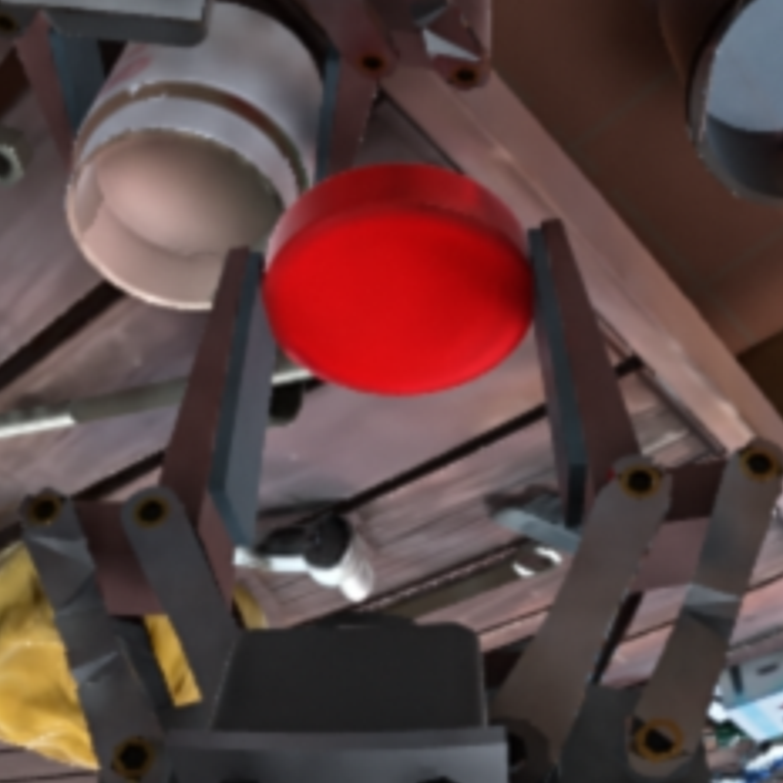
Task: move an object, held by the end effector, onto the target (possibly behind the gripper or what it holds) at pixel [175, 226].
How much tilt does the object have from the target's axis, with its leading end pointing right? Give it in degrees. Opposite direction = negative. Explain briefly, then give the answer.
Leading end at (398, 268)
10 mm back along its center line: (399, 301)
If it were straight, that would be at (398, 301)
The difference has a component of 0.4 px right
At about 4.86 px/mm, that's 0.4 / 4.86 = 0.1 mm
Its tail end leans asin(0.1 / 10) = 1° that way, so its leading end points left
Answer: -1
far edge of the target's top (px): (172, 308)
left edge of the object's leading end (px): (268, 249)
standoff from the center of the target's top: 6.5 mm
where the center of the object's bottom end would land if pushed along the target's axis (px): (398, 248)
